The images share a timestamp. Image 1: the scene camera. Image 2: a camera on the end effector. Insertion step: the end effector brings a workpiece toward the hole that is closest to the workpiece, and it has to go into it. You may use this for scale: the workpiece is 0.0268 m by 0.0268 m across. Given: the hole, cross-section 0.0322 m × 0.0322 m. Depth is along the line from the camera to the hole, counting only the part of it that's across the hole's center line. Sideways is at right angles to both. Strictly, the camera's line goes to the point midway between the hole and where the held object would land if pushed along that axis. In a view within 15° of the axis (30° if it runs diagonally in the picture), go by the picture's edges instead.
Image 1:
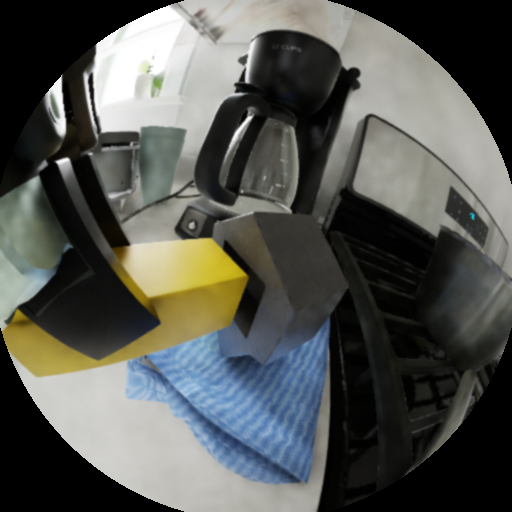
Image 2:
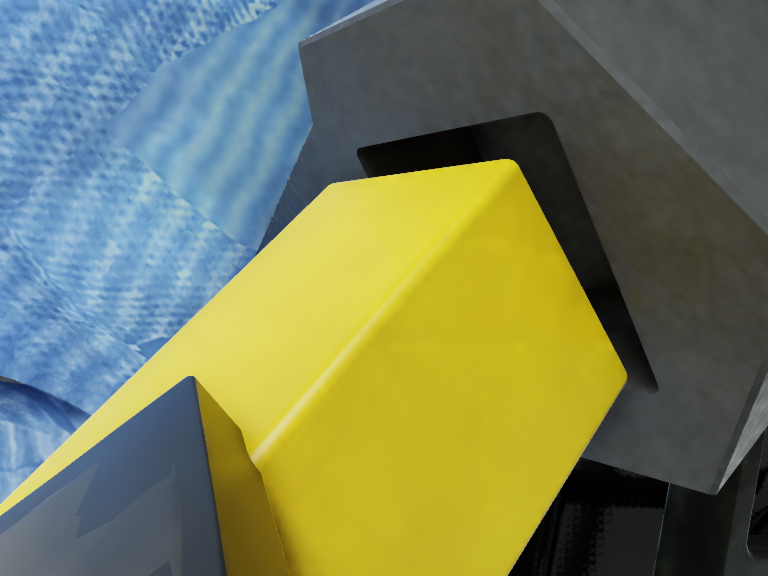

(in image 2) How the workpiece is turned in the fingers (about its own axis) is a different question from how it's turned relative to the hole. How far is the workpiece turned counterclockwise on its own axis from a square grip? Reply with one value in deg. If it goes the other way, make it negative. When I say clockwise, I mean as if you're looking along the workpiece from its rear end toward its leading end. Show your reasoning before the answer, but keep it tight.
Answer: Across its leading end, its midline runs from (410, 167) to (528, 363)
Square in the fingers, that would run from (407, 168) to (531, 363)
So it's rolled about 2° clockwise
So: -2

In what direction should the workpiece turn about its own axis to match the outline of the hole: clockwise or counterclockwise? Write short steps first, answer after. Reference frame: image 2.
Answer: Across its leading end, its midline runs from (410, 167) to (528, 363)
Matched to the hole, that would run from (407, 168) to (531, 363)
So it's rolled about 2° clockwise
So: counterclockwise

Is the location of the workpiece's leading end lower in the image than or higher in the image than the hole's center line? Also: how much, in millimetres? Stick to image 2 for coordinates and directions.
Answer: higher, 0.5 mm

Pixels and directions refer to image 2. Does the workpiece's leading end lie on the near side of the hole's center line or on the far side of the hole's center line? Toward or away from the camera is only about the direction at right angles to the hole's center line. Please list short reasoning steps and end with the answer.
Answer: Image 2: leading end at (473, 272), hole at (494, 261)
Image 1: leading end at (221, 281), hole at (234, 289)
Let g be the gap along the axis, d the offset away from image 2's camera, and s the offset downward in image 2
s ≈ -0.5 mm
In image 2 it looks 2.3 mm out along the axis: 0.83 g + 0.56 d = 2.3
In image 1 it looks -4.4 mm across the axis (down is positive): 0.94 d + 0.35 s = -4.4
Solving: g = 5.8 mm, d = -4.5 mm
So: near side
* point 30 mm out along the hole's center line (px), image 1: (164, 304)
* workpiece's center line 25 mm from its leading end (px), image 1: (161, 295)
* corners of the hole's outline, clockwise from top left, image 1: (224, 238), (266, 285), (246, 339), (216, 292)
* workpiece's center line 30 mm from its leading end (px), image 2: (287, 502)
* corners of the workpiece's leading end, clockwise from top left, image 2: (330, 179), (518, 151), (635, 377), (444, 352)
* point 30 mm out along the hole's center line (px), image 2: (293, 431)
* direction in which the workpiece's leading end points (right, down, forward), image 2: [0.59, -0.67, 0.46]
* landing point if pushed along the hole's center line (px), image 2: (509, 242)
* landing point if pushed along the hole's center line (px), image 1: (233, 279)

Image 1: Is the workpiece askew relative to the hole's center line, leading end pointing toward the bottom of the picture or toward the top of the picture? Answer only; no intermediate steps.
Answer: up

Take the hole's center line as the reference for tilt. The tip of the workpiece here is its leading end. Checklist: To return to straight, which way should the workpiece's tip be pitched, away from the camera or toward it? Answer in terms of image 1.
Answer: The tip should be pitched 9° toward the camera.
